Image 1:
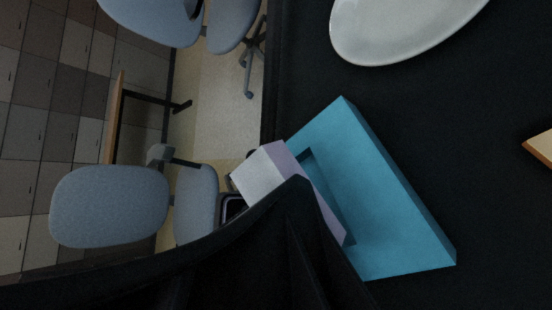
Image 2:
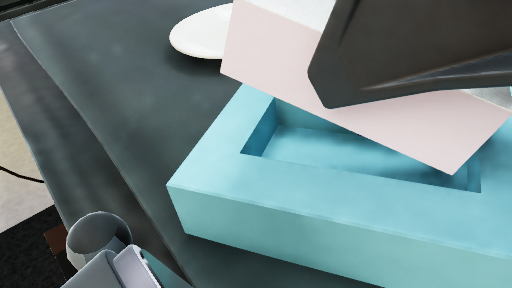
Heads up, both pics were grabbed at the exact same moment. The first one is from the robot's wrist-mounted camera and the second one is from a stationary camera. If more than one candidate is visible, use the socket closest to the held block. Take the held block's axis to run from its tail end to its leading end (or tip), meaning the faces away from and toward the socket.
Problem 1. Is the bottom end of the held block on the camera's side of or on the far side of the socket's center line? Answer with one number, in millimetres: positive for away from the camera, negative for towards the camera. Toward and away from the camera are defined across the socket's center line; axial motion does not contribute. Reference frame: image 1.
1.5
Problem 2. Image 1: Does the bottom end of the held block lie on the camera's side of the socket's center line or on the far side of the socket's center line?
Far side
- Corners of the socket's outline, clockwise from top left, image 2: [274, 95], [476, 115], [481, 193], [239, 153]
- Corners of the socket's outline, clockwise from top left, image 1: [278, 169], [309, 146], [357, 244], [311, 258]
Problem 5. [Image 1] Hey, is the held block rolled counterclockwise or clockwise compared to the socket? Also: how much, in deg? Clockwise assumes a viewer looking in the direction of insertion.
0.1 deg clockwise
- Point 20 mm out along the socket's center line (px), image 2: [359, 82]
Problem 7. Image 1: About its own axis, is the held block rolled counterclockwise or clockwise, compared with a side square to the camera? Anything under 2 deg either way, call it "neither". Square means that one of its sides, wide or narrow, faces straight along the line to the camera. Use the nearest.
Clockwise
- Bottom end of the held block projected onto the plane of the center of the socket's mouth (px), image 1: [308, 194]
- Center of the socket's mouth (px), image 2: [357, 134]
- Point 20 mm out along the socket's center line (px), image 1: [293, 202]
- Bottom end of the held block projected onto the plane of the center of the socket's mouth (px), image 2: [343, 132]
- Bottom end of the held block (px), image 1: [294, 195]
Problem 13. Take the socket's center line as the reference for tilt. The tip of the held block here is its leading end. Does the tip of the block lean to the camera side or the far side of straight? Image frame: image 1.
It leans to the far side, by 7.8°.
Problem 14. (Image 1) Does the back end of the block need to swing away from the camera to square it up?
Yes
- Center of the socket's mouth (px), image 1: [310, 199]
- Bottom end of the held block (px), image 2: [344, 90]
